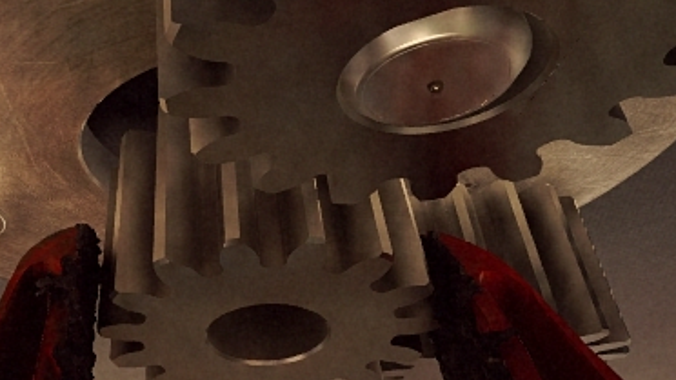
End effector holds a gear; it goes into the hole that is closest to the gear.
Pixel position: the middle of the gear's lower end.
[252, 177]
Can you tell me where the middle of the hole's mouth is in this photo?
[246, 149]
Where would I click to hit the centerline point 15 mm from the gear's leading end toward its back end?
[260, 264]
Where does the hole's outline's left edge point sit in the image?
[84, 166]
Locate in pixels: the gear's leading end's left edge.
[113, 189]
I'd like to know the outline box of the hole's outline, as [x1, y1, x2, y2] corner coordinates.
[81, 49, 415, 220]
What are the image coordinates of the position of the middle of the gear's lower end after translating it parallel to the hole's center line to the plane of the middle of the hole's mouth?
[249, 150]
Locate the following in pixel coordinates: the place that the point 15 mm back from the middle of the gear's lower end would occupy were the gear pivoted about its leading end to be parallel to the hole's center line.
[263, 274]
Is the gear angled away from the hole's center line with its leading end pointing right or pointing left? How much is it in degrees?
1 degree right
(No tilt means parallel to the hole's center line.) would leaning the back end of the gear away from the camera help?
yes
